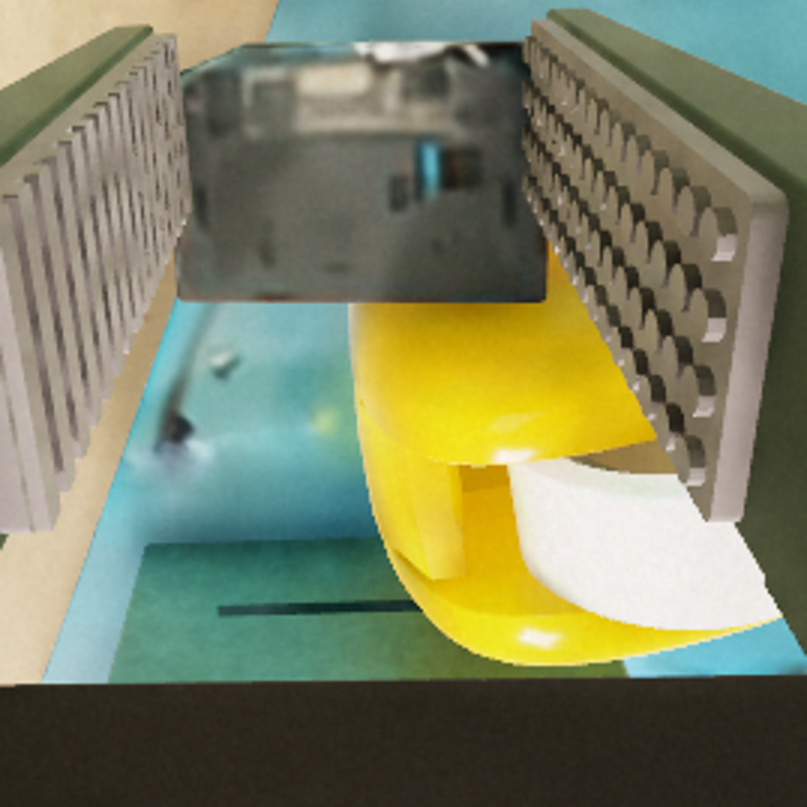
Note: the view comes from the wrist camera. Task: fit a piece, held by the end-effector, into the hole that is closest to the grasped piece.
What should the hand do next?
Tilt the piece's rear end 6° nearer to the camera, pivoting on its leading end. Twist it 7° anticlockwise, as seen from its rear end. Move the piece 11.9 mm further from the camera. Then slide it straight in.
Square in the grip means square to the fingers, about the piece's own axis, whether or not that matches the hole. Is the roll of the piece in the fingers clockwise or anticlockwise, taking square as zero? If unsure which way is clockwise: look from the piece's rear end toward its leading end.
clockwise
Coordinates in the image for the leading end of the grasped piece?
[357, 302]
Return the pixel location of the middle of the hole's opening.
[366, 606]
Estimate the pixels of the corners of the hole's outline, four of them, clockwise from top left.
[217, 605], [515, 596], [518, 608], [215, 616]
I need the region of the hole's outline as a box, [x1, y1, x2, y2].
[215, 596, 518, 616]
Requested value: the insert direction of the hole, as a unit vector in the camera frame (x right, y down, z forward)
[0.04, 0.93, 0.36]
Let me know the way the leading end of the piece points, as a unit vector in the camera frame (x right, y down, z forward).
[0.05, 0.96, 0.26]
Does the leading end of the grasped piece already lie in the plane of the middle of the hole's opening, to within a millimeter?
no
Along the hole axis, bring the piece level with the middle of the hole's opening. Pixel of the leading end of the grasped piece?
[368, 660]
